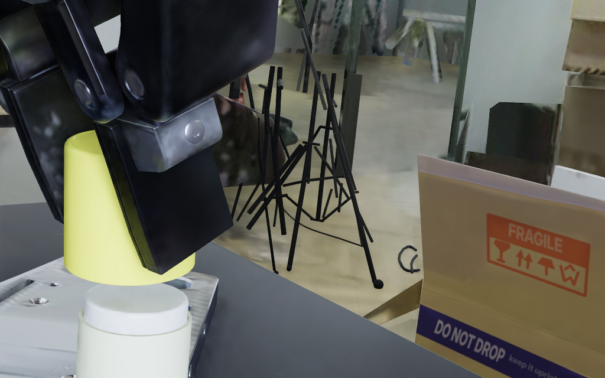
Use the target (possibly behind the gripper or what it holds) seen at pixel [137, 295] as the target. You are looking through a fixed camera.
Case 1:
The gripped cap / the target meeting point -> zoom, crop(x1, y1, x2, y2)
crop(0, 178, 200, 378)
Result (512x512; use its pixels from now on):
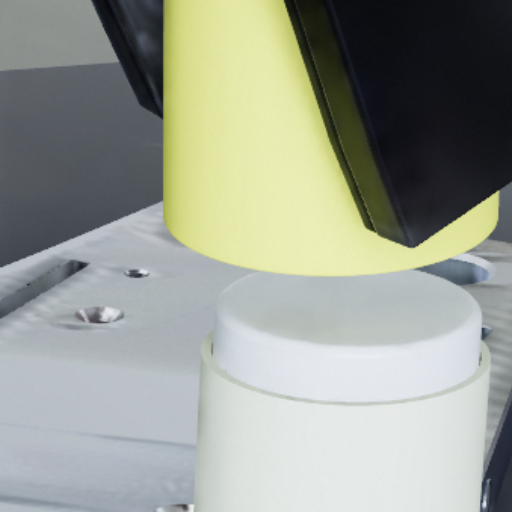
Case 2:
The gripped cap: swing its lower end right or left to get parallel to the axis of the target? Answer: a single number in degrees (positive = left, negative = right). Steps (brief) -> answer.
Lower end at (332, 213)
10 mm back along its center line: (334, 111)
If it were straight, that would be at (338, 109)
The difference has a component of 4.2 px left
At about 11.15 px/mm, that's 4.2 / 11.15 = 0.4 mm
Its tail end leans asin(0.4 / 10) = 2° that way, so its lower end points right
=> +2
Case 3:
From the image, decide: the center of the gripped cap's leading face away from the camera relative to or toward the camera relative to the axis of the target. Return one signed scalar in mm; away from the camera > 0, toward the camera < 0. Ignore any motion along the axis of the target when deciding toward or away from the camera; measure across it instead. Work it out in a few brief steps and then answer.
Lower end at (332, 213), target at (350, 301)
Gap along the axis ≈ 9.2 mm
Pushed straight on, it lands at (327, 308)
Its miss has a component of 8.0 px toward the camera
Scale that way ≈ 3.65 px/mm
Offset = 8.0 / 3.65 = 2.2 mm
=> -2.2
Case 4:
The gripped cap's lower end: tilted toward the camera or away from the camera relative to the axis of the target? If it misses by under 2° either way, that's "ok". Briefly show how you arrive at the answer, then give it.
Lower end at (332, 213)
10 mm back along its center line: (334, 111)
If it were straight, that would be at (338, 109)
The difference has a component of 1.7 px toward the camera
At about 2.88 px/mm, that's 1.7 / 2.88 = 0.6 mm
Its tail end leans asin(0.6 / 10) = 3° that way, so its lower end points away from the camera
=> away
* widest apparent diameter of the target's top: 269 px
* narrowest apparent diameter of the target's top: 90 px
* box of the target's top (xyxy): [214, 258, 483, 349]
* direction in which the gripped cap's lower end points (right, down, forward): [-0.07, 0.96, 0.28]
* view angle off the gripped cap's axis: 69°
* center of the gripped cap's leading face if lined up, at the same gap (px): (356, 207)
